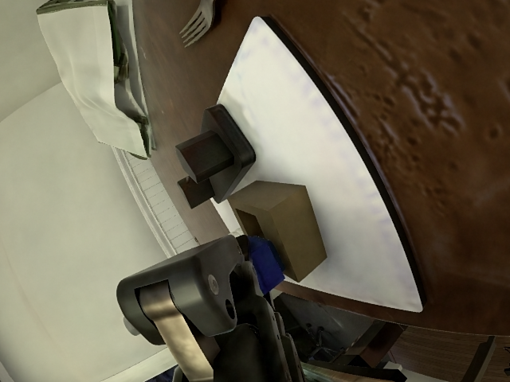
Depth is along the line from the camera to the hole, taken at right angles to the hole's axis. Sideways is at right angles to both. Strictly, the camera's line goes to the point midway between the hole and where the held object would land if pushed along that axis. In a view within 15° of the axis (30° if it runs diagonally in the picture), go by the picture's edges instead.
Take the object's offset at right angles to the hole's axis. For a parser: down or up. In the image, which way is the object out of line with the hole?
down
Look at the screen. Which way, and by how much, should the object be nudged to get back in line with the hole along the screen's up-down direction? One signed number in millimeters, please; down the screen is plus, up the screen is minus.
-21.2 mm
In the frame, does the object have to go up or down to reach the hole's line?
It has to go up in the frame.
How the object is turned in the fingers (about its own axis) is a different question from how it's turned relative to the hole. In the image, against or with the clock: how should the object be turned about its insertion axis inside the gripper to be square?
with the clock
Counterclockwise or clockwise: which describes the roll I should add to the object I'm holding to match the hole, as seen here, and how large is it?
Clockwise, 7°.
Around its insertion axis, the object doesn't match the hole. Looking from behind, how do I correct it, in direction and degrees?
Clockwise by 7°
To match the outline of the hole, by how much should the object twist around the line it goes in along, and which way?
Clockwise, 7°.
